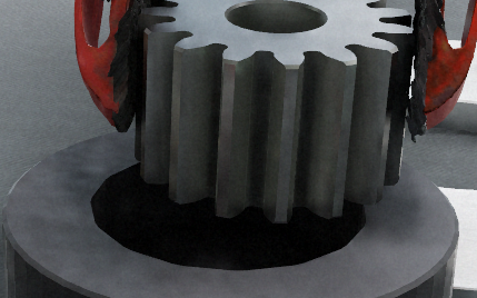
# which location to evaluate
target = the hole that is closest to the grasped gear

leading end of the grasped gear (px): [265, 164]
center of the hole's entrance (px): [227, 205]
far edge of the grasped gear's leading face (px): [266, 113]
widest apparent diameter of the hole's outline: 275 px
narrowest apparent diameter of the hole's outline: 119 px
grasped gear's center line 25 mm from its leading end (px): [275, 16]
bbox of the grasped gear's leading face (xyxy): [134, 113, 398, 224]
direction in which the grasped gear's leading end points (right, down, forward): [0.00, 0.89, 0.46]
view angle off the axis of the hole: 64°
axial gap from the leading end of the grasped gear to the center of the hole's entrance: 3.7 mm
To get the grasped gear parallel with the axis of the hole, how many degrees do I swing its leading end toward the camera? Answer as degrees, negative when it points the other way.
1
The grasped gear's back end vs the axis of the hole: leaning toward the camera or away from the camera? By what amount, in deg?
toward, 1°
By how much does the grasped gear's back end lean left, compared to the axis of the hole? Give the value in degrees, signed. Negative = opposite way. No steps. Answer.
-1
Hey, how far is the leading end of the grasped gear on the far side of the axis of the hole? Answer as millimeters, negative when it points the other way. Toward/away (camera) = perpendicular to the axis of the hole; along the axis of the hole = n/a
8.2
